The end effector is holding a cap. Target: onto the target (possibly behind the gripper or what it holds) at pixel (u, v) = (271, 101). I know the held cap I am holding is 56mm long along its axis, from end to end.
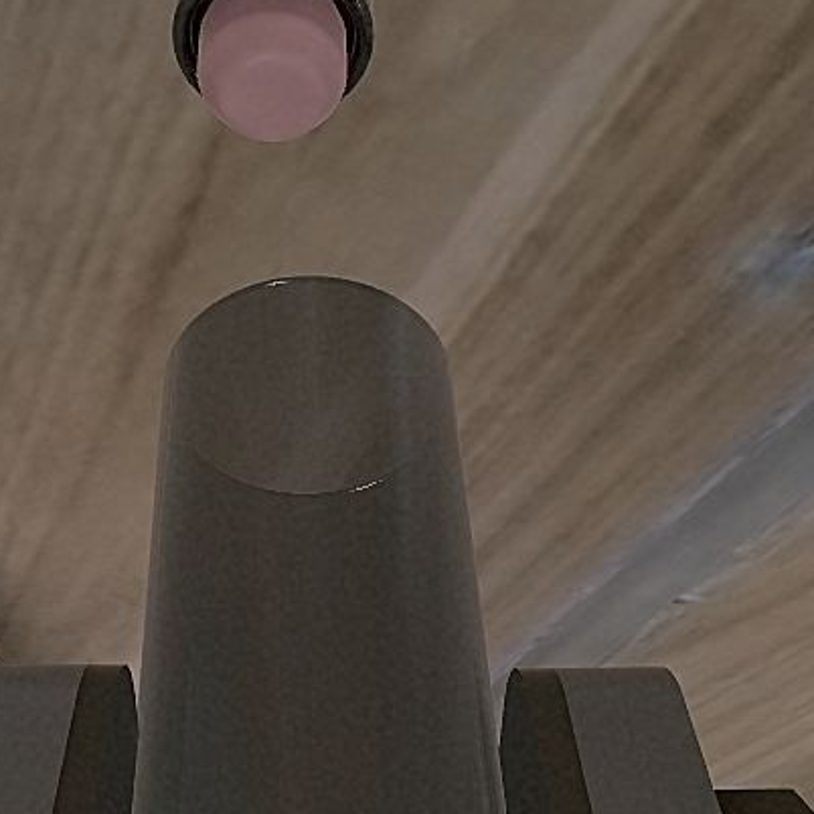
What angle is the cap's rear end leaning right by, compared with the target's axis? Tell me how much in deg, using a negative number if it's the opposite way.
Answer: 1

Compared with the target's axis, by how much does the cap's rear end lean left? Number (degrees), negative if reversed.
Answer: -1

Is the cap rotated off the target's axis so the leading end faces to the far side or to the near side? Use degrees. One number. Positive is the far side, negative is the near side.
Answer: 10

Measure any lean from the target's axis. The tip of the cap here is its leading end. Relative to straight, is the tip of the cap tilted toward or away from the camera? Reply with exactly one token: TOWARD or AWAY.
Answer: AWAY

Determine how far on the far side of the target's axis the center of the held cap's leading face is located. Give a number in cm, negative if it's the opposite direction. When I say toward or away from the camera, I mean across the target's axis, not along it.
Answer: -0.1

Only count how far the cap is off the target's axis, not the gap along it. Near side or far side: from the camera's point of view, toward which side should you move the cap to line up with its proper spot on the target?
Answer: Far side

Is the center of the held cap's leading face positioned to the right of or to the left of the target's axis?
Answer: Right

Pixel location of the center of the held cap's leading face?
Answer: (307, 393)

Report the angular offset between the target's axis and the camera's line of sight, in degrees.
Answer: 39°

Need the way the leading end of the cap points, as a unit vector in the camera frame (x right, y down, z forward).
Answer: [0.00, -0.73, 0.69]

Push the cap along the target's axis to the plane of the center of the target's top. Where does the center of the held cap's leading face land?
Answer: (308, 95)
